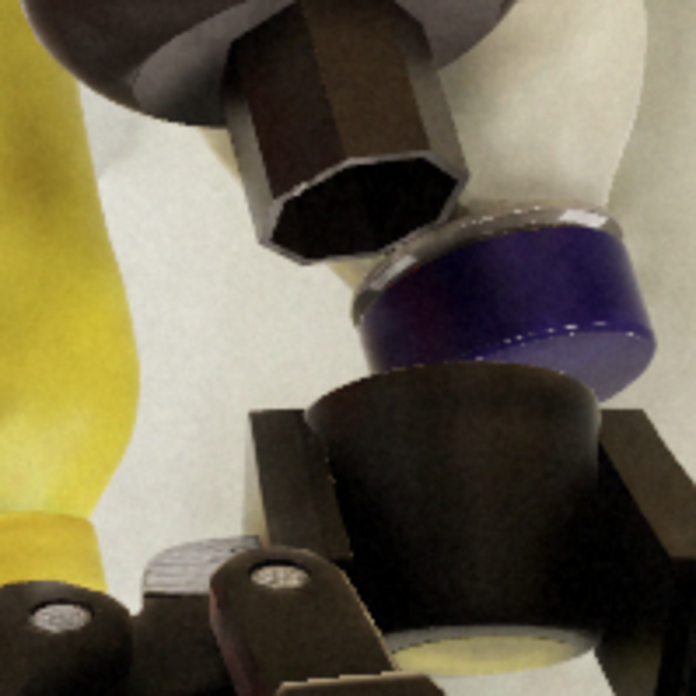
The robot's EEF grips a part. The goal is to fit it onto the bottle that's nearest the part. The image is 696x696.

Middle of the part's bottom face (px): (447, 416)
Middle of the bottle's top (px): (363, 211)
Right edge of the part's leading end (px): (598, 401)
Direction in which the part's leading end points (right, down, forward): [-0.01, -0.95, 0.31]
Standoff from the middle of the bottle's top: 31 mm
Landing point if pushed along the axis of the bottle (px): (375, 173)
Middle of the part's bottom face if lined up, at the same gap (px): (430, 445)

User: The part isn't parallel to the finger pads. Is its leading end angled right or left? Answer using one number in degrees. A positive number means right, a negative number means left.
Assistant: 0

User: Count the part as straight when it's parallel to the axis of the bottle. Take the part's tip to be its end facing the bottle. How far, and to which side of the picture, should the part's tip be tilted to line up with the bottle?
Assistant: 12° to the left

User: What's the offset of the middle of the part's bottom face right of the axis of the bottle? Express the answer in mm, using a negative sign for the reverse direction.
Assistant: +3

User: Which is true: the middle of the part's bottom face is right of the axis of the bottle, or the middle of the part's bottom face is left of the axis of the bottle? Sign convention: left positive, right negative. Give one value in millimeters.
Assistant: -3

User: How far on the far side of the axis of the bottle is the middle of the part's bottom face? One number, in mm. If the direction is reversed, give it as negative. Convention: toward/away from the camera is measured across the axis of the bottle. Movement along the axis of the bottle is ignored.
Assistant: -8
